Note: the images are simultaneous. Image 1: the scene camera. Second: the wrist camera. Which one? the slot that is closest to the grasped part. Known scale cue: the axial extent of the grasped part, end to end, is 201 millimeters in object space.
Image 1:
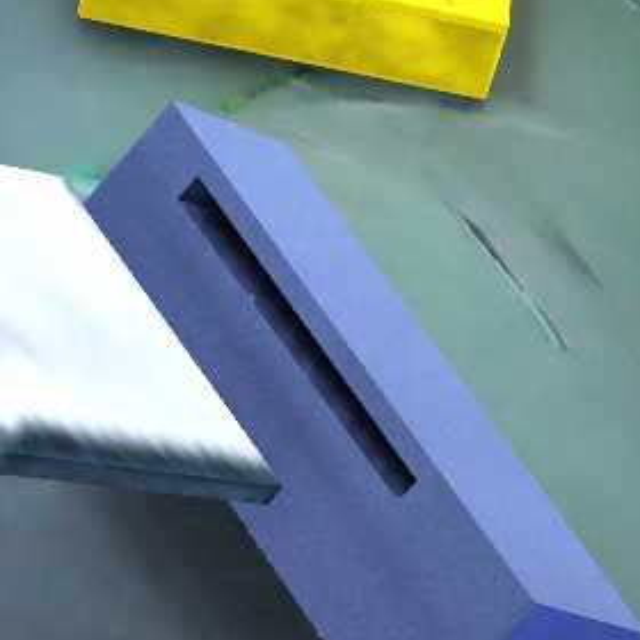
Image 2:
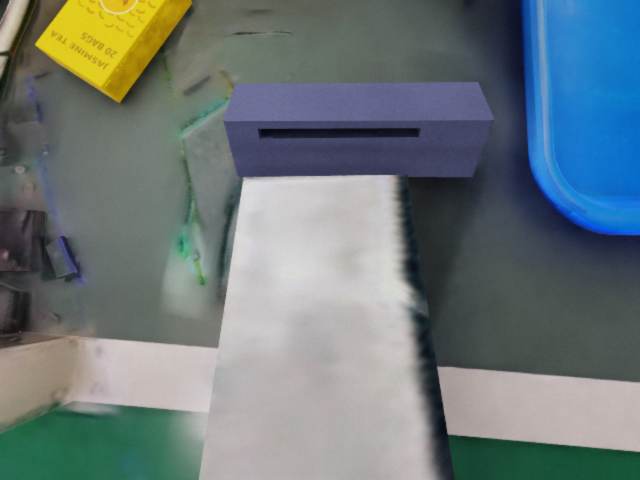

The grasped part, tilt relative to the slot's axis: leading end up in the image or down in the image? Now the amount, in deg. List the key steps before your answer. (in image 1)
Leading end at (161,338)
30 mm back along its center line: (38,319)
If it were straight, that would be at (48,301)
The difference has a component of 20.4 px down in the image
At about 5.99 px/mm, that's 20.4 / 5.99 = 3.4 mm
Its tail end leans asin(3.4 / 30) = 7° that way, so its leading end points up in the image
Final answer: 7 deg up
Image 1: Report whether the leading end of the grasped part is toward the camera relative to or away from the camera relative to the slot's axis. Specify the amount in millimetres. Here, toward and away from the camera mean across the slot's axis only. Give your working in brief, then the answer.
Image 1: leading end at (161,338), slot at (293,335)
Image 2: leading end at (325,179), slot at (338,133)
Let g be the gap along the axis, d the offset away from image 1's camera, and s the offset downward in image 1
s ≈ 7.7 mm
In image 1 it looks 21.3 mm out along the axis: 0.64 g + 0.77 d - 0.01 s = 21.3
In image 2 it looks -6.4 mm across the axis (right is positive): -0.88 d + 0.48 s = -6.4
Solving: g = 19.6 mm, d = 11.5 mm
Final answer: 11.5 mm away
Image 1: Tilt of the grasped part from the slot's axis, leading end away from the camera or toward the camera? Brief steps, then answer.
Leading end at (161,338)
30 mm back along its center line: (38,319)
If it were straight, that would be at (48,301)
The difference has a component of 4.9 px away from the camera
At about 4.42 px/mm, that's 4.9 / 4.42 = 1.1 mm
Its tail end leans asin(1.1 / 30) = 2° that way, so its leading end points toward the camera
Final answer: toward
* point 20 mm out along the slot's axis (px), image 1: (222,311)
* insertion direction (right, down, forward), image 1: [0.55, 0.21, 0.81]
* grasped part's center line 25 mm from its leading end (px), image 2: (325,221)
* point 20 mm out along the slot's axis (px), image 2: (338,159)
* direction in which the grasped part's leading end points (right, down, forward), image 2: [0.01, -0.84, 0.54]
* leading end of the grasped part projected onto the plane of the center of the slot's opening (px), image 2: (326,153)
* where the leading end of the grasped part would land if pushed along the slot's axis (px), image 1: (232,361)
